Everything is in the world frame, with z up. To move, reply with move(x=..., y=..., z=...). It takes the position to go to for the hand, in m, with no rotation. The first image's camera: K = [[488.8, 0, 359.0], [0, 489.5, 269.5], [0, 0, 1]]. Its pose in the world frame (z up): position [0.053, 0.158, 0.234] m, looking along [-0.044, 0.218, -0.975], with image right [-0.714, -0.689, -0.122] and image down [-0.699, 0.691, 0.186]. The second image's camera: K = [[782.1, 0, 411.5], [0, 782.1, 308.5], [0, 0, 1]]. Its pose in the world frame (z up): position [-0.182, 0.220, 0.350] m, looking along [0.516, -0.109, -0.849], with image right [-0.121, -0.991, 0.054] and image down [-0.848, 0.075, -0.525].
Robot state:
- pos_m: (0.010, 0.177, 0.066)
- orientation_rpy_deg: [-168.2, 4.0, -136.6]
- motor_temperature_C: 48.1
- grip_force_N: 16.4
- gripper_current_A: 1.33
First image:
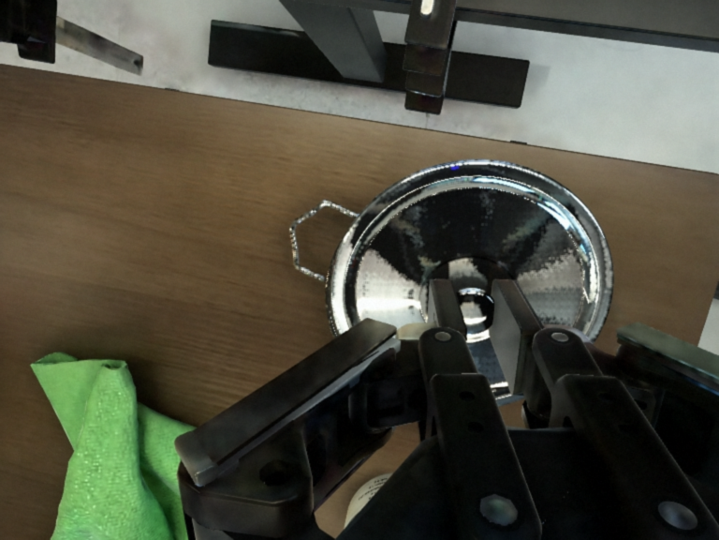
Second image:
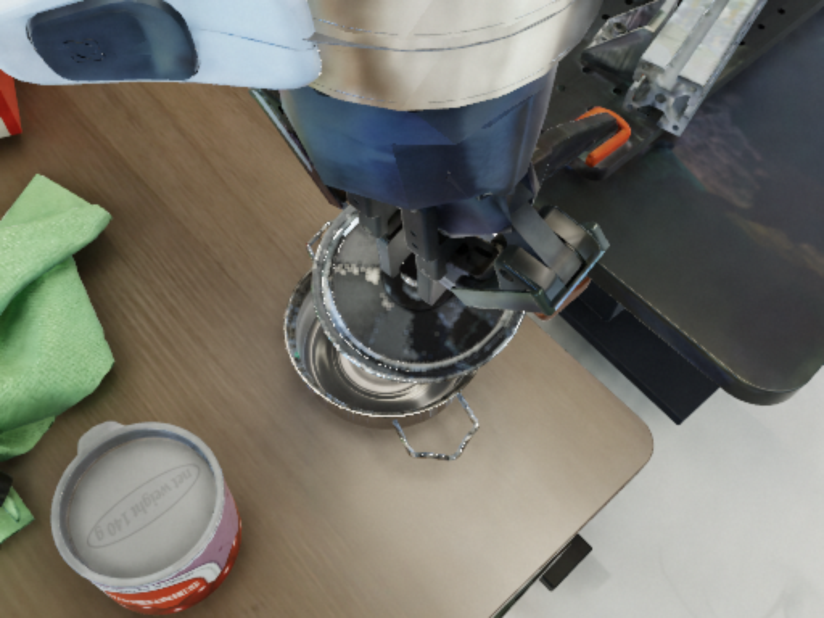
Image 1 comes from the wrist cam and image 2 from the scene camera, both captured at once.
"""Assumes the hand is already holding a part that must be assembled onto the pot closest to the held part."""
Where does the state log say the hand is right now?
(0.010, 0.177, 0.066)

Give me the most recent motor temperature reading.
48.1 C

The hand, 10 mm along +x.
move(x=0.020, y=0.177, z=0.066)

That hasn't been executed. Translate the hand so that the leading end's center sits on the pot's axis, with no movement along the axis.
move(x=0.009, y=0.192, z=0.066)
